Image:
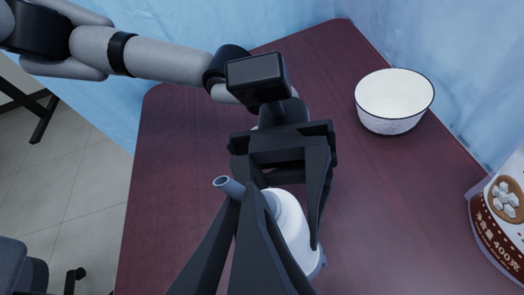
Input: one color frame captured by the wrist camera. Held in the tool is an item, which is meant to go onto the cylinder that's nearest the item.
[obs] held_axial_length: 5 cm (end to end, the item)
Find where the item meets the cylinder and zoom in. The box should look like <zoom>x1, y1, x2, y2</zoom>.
<zoom>180, 100, 340, 260</zoom>
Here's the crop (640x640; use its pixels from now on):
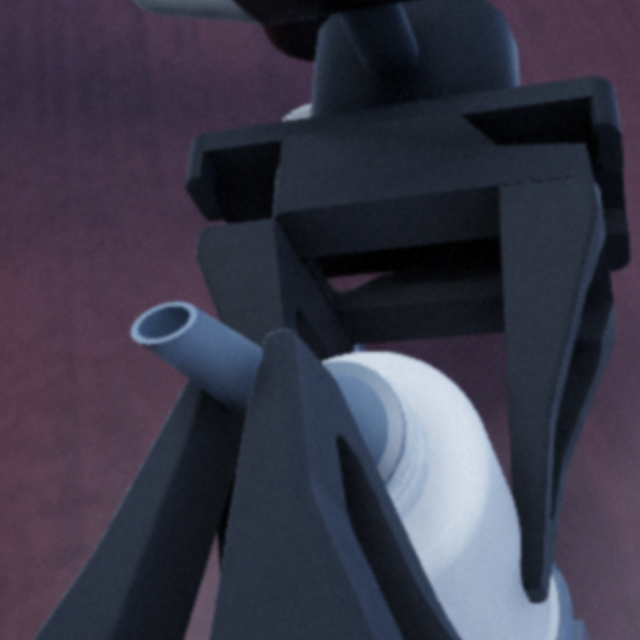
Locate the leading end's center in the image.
(333,436)
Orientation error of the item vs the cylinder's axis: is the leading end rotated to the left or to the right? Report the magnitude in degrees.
8° right
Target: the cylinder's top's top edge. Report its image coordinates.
(333,360)
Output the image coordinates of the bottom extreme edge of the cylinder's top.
(333,514)
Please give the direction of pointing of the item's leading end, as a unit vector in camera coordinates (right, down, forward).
[0.40, 0.46, 0.79]
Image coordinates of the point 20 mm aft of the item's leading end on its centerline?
(273,396)
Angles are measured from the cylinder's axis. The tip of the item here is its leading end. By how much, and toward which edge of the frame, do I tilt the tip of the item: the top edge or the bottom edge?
5° toward the bottom edge
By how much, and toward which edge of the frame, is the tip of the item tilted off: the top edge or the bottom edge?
5° toward the top edge
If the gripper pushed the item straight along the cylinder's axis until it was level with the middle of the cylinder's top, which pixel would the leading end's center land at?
(344,452)
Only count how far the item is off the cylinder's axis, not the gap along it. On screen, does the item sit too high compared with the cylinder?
No
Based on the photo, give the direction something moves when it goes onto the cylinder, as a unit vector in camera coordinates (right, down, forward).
[0.27, 0.56, 0.78]
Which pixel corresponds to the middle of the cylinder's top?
(333,433)
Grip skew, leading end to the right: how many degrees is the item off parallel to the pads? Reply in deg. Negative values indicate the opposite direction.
-1
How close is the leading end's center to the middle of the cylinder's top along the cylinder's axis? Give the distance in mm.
7 mm
